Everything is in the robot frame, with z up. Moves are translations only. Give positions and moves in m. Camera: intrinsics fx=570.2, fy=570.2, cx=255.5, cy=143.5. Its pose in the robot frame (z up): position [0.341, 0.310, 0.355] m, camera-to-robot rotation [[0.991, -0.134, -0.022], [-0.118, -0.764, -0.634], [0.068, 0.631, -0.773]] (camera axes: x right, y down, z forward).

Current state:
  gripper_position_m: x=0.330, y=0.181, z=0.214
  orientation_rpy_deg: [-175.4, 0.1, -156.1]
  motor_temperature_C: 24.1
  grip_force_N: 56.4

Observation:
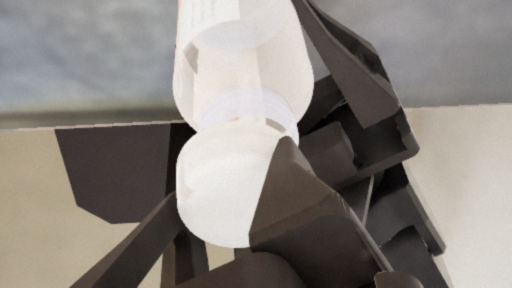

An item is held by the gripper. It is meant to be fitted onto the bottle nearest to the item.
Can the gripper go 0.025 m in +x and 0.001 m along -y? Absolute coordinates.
x=0.355, y=0.180, z=0.214
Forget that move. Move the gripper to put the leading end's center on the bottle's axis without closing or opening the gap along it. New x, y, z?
x=0.334, y=0.181, z=0.214
